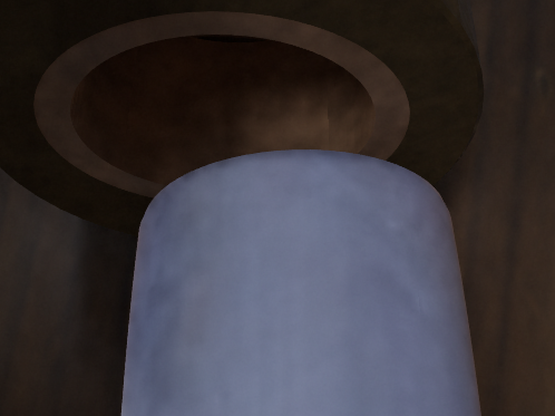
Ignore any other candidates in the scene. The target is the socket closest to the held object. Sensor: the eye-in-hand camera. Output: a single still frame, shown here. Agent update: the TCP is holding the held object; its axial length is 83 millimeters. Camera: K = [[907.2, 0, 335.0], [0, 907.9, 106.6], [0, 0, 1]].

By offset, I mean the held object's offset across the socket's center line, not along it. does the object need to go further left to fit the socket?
yes

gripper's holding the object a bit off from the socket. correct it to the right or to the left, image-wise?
to the left

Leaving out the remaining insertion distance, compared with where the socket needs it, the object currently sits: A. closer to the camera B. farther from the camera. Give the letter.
B

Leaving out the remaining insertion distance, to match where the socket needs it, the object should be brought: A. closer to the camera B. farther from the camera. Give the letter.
A
